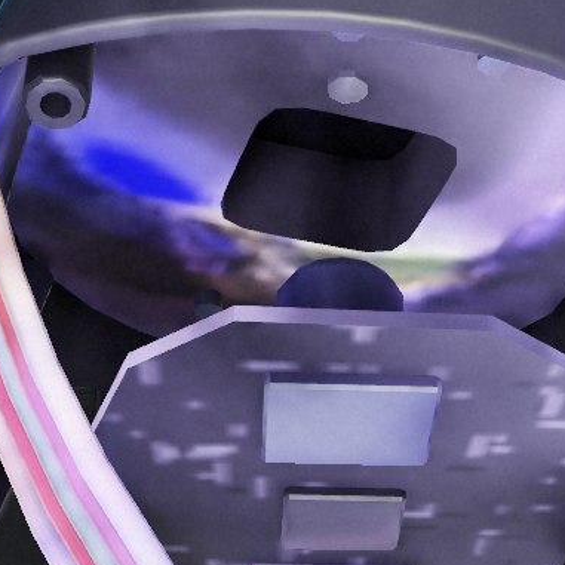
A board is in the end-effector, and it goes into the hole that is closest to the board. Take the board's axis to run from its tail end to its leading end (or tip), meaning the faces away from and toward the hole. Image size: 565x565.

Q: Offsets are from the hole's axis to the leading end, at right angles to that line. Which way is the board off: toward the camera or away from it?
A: Toward the camera, 4.9 mm.
